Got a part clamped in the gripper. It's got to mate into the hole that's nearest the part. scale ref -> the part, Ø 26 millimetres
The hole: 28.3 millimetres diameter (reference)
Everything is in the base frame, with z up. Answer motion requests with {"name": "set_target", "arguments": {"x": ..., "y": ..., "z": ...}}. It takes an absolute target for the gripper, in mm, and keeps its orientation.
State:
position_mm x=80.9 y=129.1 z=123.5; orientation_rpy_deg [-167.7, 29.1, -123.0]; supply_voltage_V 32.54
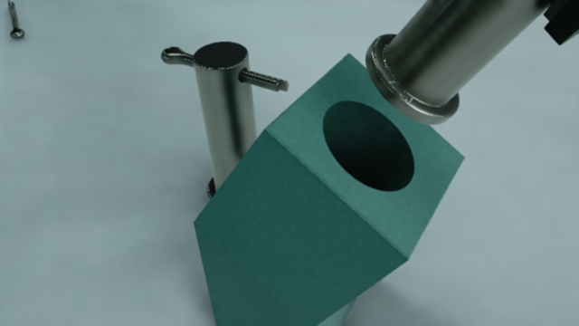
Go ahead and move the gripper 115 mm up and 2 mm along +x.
{"name": "set_target", "arguments": {"x": 82.9, "y": 129.1, "z": 238.5}}
